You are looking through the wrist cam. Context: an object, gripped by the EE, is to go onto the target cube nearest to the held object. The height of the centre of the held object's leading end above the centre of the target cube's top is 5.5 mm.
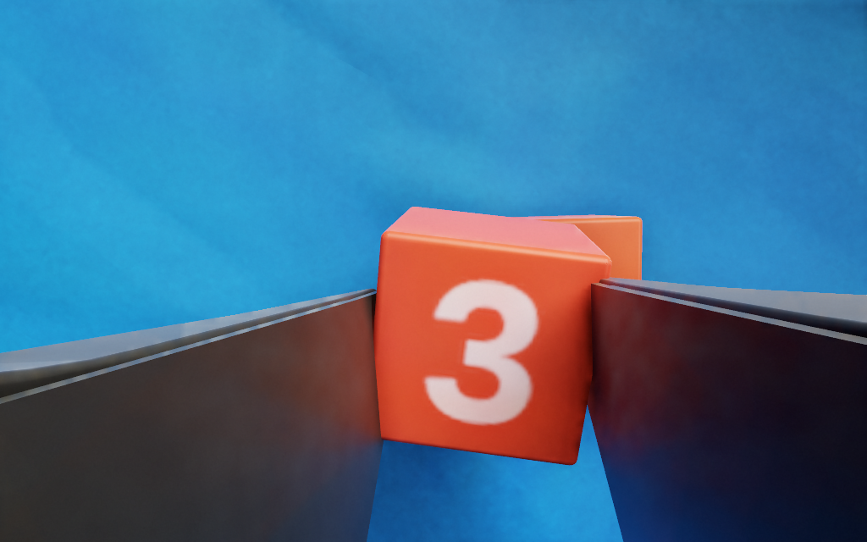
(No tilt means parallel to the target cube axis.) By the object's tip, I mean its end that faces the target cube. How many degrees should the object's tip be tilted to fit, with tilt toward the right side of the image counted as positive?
-7.0°
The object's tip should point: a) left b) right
a
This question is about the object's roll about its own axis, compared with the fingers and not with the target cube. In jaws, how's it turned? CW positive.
+10.5°
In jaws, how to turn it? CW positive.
-10.5°
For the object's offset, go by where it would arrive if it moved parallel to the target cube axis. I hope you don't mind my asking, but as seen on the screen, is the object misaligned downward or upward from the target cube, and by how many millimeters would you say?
Upward, 1.1 mm
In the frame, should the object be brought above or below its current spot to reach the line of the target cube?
Below
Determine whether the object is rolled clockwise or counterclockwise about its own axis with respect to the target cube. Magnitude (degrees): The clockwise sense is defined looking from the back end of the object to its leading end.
7.5° clockwise
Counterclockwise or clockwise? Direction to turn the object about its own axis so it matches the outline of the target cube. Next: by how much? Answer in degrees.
7.5° counterclockwise
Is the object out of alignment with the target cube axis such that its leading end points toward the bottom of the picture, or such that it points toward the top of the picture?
up
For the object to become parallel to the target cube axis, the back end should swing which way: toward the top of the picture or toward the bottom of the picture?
up
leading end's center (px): (482, 295)
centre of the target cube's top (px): (567, 295)
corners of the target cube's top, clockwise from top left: (488, 220), (644, 216), (642, 368), (491, 374)
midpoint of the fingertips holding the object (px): (472, 307)
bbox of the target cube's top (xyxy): [488, 216, 644, 374]
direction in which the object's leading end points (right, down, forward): [0.09, -0.22, 0.97]
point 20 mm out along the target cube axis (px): (600, 315)
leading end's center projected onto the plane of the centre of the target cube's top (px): (479, 290)
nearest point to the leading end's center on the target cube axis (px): (575, 300)
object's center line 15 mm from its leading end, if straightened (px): (494, 309)
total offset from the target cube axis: 17.2 mm
